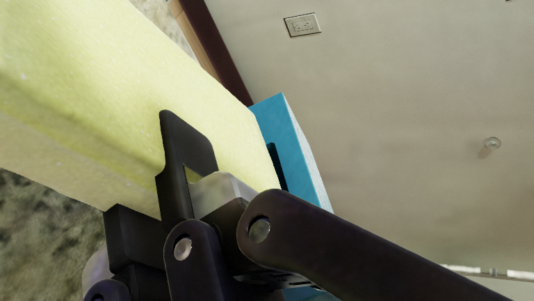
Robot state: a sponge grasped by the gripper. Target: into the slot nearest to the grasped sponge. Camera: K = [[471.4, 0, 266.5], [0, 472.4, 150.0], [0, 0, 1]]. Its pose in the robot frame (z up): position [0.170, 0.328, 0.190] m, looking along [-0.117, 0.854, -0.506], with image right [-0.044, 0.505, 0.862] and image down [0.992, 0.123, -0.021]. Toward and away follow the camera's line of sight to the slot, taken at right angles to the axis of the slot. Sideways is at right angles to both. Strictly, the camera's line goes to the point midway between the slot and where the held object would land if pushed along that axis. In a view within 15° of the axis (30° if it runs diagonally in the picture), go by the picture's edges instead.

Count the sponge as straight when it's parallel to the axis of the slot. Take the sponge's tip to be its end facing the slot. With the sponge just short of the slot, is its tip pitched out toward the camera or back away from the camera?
Back away from the camera
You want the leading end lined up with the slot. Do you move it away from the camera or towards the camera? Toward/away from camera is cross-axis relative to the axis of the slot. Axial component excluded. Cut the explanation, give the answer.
away
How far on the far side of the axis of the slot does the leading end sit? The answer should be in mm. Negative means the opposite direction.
-1
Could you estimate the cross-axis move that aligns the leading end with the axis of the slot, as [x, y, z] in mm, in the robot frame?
[-0.1, 0.1, -1.8]
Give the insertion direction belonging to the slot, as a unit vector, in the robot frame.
[0.56, 0.83, 0.00]
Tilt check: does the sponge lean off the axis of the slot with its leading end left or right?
right
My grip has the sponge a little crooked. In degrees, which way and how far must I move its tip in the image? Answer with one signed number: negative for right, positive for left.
13°
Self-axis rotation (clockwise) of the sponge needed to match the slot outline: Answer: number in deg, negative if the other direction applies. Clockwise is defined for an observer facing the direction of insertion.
0
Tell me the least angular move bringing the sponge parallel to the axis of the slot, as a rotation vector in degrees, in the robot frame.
[-3, 2, -16]
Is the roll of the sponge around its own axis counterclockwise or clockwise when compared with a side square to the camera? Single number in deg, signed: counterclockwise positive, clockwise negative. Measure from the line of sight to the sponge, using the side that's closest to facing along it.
-31
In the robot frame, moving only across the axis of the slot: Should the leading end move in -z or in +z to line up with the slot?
-z
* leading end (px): [255, 188]
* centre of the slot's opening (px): [263, 204]
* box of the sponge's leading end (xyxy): [217, 115, 304, 276]
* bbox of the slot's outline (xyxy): [229, 140, 308, 286]
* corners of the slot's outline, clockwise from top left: [229, 161], [274, 140], [308, 262], [249, 286]
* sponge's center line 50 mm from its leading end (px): [173, 131]
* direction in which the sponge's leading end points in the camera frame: [0.51, 0.42, 0.75]
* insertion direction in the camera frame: [0.40, 0.65, 0.65]
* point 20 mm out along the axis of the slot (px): [243, 174]
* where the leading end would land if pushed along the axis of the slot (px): [267, 204]
